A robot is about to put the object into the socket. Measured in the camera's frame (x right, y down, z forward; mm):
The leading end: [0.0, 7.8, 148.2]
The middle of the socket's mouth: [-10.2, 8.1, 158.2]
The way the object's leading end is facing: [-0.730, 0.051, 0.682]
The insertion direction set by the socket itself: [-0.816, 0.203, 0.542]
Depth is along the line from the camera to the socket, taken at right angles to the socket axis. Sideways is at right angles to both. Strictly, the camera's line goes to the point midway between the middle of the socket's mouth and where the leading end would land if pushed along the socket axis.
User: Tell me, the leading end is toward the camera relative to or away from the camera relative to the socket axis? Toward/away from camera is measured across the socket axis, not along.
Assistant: toward
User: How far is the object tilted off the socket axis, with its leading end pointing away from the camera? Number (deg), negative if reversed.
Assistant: 10
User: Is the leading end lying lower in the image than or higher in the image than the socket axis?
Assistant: lower
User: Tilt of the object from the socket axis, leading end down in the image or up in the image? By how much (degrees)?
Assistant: up, 8 degrees
